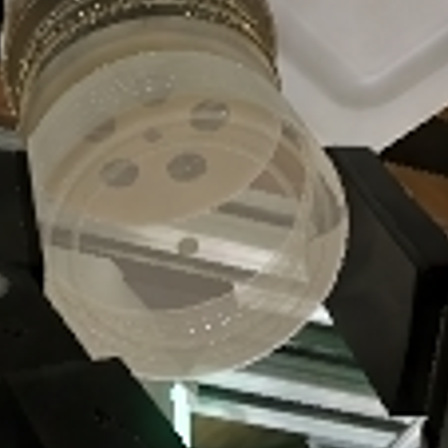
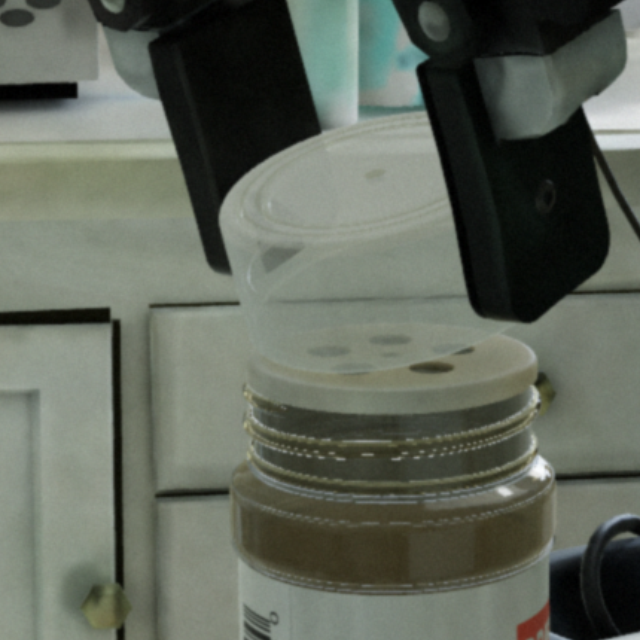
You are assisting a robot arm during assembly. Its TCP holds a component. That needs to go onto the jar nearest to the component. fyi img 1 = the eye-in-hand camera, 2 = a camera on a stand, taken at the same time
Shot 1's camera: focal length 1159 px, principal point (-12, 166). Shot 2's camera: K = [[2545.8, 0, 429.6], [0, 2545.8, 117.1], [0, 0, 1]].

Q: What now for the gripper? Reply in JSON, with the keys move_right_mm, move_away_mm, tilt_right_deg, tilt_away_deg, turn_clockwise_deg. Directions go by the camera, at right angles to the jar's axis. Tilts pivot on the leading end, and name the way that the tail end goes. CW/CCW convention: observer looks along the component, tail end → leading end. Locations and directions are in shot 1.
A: {"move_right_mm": -0.1, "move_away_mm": -4.3, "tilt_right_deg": -5, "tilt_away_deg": 17, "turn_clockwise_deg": 0}
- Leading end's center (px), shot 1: (164, 190)
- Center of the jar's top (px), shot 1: (153, 136)
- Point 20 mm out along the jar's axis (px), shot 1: (172, 231)
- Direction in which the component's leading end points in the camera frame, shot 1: [-0.04, -0.42, 0.91]
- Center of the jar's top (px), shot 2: (391, 353)
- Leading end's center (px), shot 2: (404, 294)
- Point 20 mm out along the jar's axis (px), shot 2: (389, 208)
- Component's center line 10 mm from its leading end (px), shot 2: (388, 228)
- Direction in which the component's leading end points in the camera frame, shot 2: [0.21, 0.91, 0.35]
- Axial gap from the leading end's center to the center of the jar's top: 7.4 mm
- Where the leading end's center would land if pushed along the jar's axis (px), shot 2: (405, 346)
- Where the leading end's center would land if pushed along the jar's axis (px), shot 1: (157, 157)
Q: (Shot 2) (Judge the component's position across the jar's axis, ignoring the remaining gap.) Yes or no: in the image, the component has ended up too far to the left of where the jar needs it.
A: No
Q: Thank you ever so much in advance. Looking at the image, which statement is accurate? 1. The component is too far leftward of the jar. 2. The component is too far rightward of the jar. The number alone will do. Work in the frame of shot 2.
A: 2
